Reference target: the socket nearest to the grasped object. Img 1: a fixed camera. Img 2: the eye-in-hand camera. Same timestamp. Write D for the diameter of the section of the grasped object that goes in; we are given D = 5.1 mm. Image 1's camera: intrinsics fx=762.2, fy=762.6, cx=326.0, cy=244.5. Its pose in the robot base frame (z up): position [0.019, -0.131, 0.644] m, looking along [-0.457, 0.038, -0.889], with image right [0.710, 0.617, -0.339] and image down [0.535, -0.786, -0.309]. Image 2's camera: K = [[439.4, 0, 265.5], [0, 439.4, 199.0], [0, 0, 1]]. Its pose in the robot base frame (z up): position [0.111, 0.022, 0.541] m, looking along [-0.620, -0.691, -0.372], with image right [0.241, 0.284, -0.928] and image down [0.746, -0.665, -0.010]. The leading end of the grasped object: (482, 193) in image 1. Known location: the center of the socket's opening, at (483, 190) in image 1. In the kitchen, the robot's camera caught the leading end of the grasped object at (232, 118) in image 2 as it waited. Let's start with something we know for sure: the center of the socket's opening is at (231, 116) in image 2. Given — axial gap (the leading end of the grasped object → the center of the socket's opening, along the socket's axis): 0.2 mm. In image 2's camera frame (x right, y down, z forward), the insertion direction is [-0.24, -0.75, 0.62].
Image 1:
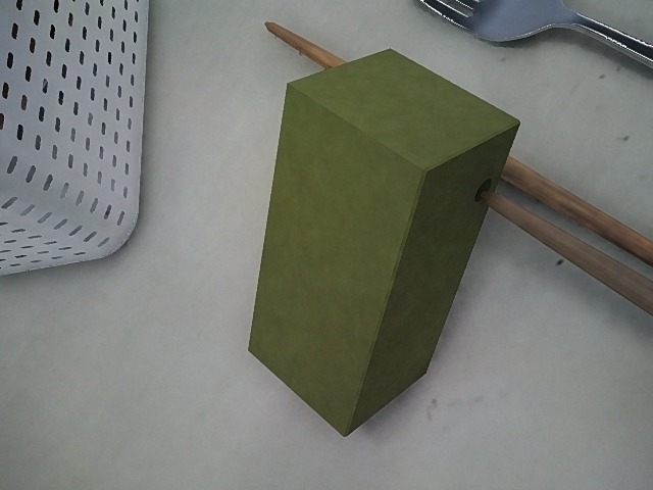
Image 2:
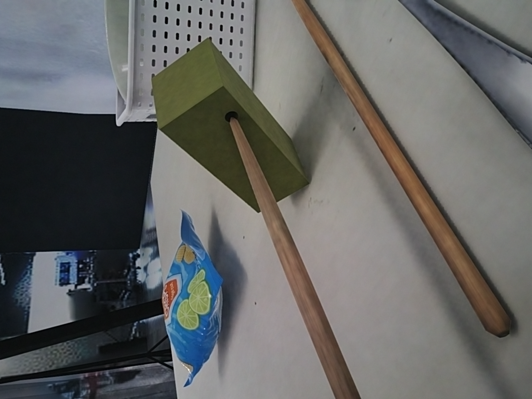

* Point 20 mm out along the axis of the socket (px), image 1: (558, 237)
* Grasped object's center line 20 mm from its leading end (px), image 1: (558, 240)
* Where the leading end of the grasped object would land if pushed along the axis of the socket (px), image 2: (231, 117)
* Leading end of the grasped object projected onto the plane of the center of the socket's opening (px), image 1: (481, 193)
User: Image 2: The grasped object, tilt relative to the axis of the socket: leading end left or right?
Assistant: Left
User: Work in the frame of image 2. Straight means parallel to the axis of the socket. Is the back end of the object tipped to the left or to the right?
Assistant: right
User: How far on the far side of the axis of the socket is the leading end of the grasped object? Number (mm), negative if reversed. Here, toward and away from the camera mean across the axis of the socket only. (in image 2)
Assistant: 0.7
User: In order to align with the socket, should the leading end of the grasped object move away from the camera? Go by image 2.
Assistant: No
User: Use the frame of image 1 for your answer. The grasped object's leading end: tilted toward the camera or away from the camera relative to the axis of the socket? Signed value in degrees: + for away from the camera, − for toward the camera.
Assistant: -4
